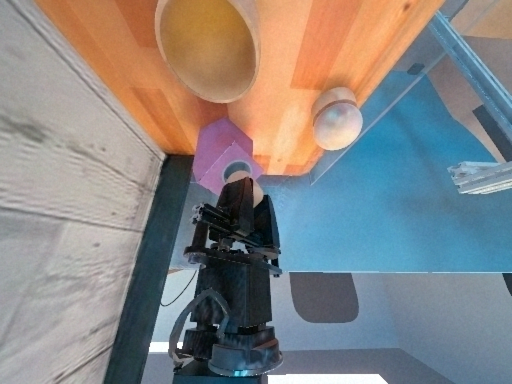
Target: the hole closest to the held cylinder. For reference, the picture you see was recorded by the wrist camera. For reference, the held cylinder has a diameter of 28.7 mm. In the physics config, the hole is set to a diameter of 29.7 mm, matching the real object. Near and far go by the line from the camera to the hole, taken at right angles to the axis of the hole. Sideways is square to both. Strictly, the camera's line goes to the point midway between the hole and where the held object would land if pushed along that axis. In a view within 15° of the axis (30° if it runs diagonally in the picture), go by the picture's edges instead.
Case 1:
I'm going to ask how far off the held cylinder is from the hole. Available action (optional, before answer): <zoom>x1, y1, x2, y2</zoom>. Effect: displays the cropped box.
<zoom>180, 140, 280, 240</zoom>
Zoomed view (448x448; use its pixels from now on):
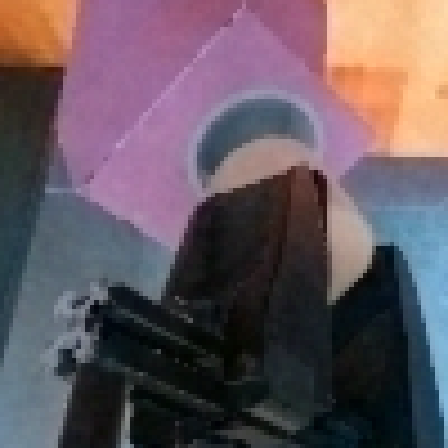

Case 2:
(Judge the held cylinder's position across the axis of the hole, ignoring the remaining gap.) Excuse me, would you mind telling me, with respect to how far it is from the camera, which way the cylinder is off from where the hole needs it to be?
Too far from the camera

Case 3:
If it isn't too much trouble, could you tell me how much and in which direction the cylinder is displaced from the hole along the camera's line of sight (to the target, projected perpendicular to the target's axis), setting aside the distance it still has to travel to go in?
6.1 mm away from the camera
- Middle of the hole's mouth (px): (258, 156)
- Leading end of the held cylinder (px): (266, 191)
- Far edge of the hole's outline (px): (286, 196)
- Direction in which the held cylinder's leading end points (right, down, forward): [-0.41, -0.56, 0.72]
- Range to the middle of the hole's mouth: 16.2 cm
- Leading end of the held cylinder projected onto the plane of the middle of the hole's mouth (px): (259, 181)
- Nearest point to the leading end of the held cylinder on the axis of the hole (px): (265, 166)
